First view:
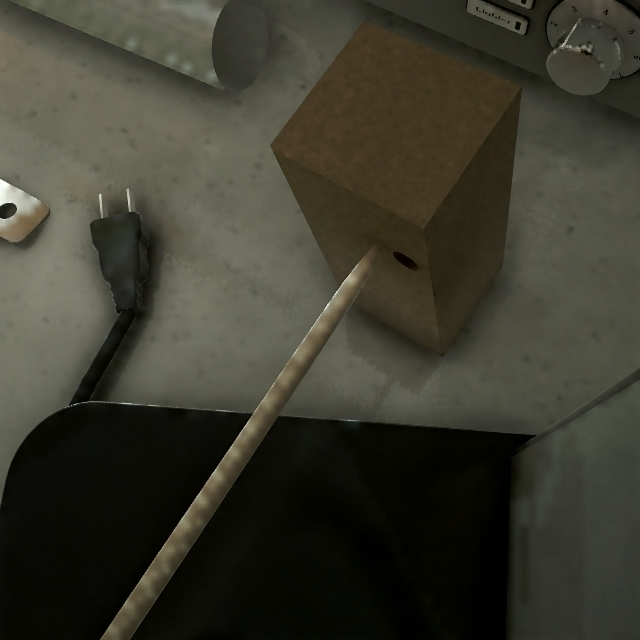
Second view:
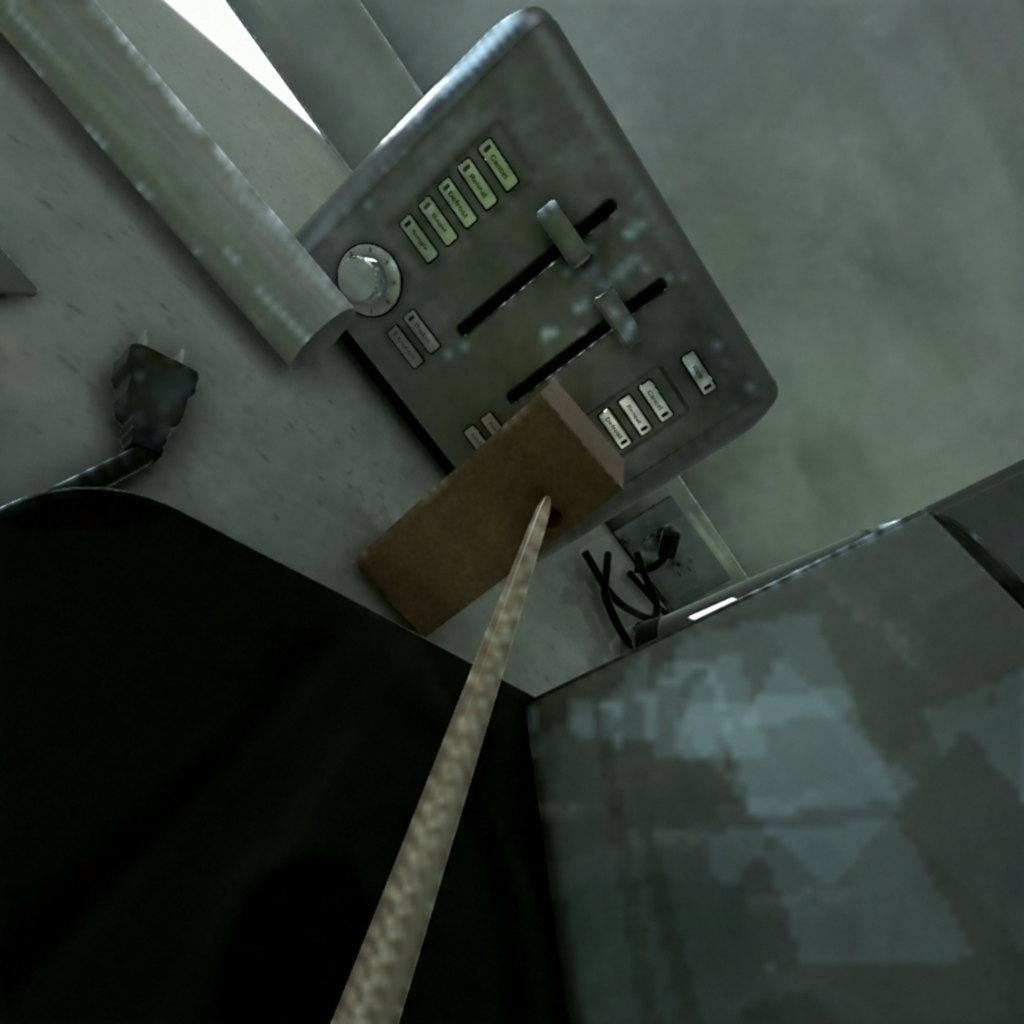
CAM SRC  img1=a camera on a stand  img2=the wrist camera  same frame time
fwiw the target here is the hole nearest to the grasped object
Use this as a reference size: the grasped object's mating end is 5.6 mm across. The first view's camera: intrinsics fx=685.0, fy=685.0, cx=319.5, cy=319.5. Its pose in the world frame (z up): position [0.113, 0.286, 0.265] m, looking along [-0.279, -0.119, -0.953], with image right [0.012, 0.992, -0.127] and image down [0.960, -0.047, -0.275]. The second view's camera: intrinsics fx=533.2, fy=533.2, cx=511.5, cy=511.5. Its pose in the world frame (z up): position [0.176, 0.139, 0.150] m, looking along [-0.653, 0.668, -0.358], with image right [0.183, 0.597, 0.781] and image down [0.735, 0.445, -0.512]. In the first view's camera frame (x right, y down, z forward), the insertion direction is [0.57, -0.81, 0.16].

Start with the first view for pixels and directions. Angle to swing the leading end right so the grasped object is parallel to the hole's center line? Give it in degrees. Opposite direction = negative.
1.1

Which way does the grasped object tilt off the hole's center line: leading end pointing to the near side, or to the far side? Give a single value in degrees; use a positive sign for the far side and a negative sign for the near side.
1.1

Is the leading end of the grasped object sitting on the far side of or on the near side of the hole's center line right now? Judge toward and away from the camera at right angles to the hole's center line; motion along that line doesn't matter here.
near side

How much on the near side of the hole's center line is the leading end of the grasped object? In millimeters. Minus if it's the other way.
1.9

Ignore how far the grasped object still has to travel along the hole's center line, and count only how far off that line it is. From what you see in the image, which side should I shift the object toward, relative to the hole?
The right
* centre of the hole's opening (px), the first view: (405, 261)
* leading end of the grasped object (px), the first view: (379, 245)
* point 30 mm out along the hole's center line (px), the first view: (344, 349)
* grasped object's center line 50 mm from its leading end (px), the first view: (276, 398)
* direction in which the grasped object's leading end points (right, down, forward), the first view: [0.55, -0.82, 0.18]
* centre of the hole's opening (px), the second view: (551, 518)
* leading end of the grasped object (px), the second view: (547, 498)
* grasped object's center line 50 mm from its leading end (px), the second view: (528, 553)
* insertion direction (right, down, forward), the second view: [0.20, -0.34, 0.92]
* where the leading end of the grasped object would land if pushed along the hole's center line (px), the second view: (547, 497)
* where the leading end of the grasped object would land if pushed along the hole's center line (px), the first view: (381, 242)
